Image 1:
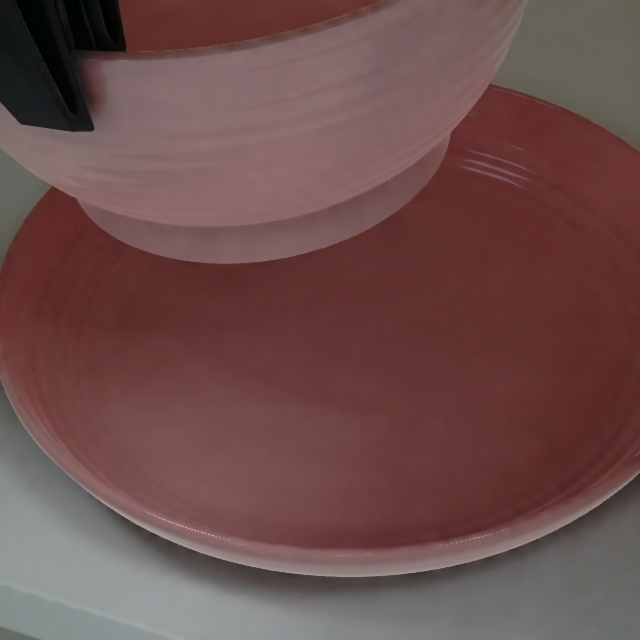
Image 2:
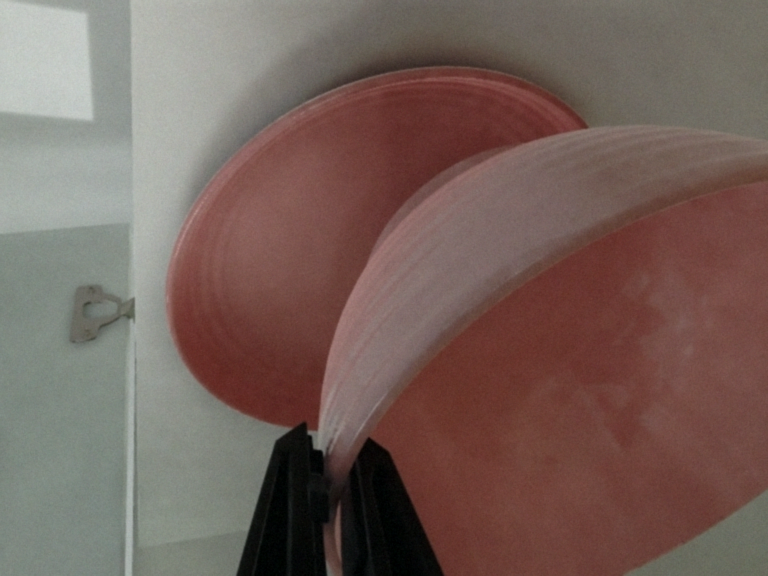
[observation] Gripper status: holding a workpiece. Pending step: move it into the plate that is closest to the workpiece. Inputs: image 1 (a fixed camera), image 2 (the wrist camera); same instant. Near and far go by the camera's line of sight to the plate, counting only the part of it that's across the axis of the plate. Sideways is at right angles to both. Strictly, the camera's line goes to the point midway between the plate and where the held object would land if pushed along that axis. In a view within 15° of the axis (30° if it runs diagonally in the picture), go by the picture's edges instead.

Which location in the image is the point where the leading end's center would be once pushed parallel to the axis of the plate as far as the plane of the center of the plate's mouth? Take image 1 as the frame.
(265, 215)
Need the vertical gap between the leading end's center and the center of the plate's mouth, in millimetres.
22.7 mm
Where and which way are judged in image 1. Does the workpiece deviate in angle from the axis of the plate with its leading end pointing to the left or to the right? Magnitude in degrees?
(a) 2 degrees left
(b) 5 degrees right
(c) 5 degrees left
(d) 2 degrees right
b
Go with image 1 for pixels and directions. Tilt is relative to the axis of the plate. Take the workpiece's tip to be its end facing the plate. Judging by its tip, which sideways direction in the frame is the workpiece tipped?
Right
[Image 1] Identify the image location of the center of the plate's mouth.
(356, 280)
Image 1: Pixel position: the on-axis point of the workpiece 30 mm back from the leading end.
(240, 36)
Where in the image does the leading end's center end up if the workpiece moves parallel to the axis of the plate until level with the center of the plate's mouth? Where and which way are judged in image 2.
(467, 232)
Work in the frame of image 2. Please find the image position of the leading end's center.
(494, 272)
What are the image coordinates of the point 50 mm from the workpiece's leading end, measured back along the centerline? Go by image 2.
(576, 381)
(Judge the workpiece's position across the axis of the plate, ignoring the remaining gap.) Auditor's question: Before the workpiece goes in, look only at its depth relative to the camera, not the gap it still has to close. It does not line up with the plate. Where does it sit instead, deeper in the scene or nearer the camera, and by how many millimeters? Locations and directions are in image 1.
Deeper in the scene, 25.9 mm
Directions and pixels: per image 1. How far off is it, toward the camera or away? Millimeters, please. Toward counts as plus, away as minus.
-25.9 mm
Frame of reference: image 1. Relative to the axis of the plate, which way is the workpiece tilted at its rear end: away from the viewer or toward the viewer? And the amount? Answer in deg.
Away, 1 degree
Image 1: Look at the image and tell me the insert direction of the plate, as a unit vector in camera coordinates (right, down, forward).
[0.04, 0.74, 0.67]
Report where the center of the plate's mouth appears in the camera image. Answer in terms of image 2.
(407, 294)
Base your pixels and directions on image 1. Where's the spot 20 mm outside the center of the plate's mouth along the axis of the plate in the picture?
(353, 214)
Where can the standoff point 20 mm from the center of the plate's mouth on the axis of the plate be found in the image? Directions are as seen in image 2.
(425, 332)
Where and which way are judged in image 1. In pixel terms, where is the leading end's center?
(259, 141)
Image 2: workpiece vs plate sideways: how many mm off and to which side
30.5 mm, right
